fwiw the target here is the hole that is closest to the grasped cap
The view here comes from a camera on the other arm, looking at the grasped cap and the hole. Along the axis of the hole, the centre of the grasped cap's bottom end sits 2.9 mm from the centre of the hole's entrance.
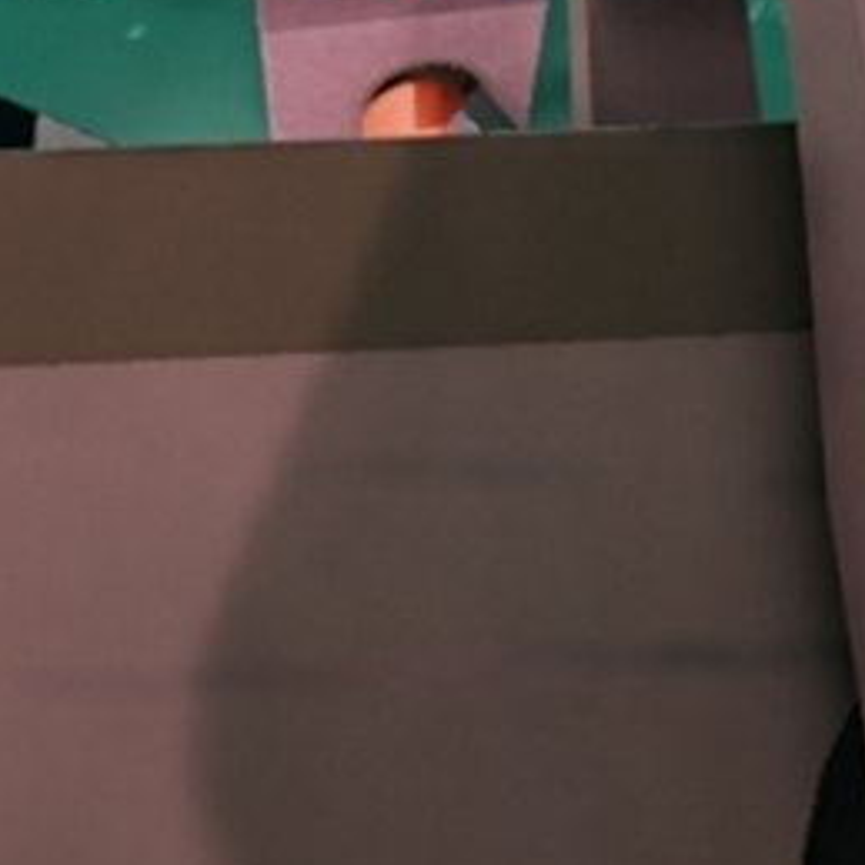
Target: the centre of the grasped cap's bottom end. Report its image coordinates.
[414, 114]
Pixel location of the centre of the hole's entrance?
[426, 98]
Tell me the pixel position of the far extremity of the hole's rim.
[434, 129]
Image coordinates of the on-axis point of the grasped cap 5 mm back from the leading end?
[420, 129]
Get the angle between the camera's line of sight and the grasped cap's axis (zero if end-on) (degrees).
58
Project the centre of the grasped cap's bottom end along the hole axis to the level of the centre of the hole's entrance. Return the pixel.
[412, 105]
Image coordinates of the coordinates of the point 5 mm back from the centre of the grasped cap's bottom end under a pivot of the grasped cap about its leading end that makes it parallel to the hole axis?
[418, 129]
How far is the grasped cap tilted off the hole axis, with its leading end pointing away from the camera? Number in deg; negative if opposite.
1
